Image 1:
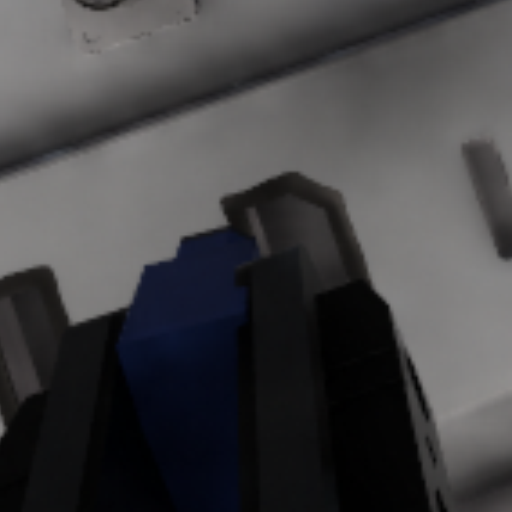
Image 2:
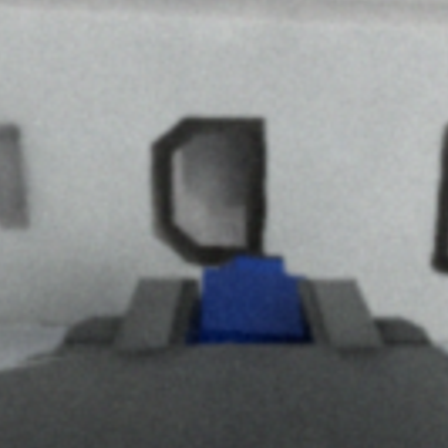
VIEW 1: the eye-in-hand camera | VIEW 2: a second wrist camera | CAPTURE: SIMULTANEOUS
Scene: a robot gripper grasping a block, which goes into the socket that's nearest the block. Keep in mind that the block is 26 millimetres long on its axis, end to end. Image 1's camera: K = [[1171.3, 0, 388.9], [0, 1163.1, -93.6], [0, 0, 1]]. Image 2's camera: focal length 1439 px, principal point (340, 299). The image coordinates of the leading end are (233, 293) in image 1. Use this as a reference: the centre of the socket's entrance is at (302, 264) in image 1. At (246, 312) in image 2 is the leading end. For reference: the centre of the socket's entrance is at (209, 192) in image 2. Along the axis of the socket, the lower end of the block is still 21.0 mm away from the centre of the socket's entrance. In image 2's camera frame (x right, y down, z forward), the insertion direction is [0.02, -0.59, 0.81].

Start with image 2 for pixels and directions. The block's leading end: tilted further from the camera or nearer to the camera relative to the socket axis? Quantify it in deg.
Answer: further, 11°
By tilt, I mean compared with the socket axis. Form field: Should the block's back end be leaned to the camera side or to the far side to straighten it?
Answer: The back end should be leaned 11° to the far side.
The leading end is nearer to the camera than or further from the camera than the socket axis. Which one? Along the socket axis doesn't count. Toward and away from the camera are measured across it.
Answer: further
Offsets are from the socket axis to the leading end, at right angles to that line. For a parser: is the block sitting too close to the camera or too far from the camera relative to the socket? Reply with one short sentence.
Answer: It is too far from the camera.
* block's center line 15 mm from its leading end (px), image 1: (221, 363)
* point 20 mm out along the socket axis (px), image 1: (299, 307)
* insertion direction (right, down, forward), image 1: [-0.06, 0.05, 1.00]
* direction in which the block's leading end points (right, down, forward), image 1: [-0.05, -0.15, 0.99]
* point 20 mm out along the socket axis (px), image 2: (194, 277)
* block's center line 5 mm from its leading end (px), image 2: (246, 330)
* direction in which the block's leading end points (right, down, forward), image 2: [-0.06, -0.43, 0.90]
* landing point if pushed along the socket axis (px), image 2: (256, 221)
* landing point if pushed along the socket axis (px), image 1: (245, 249)
